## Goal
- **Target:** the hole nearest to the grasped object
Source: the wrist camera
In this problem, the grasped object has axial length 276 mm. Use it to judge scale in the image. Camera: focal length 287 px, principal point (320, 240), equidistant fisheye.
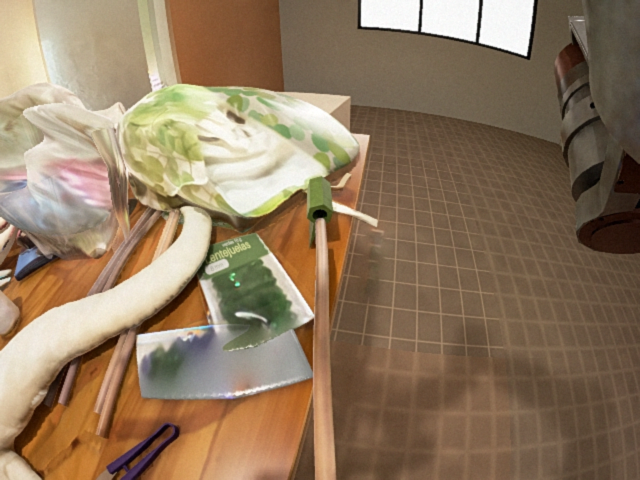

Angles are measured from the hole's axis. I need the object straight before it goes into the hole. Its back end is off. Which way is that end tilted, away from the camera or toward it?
Toward the camera.
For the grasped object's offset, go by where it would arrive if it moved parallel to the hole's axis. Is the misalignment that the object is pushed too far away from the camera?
No
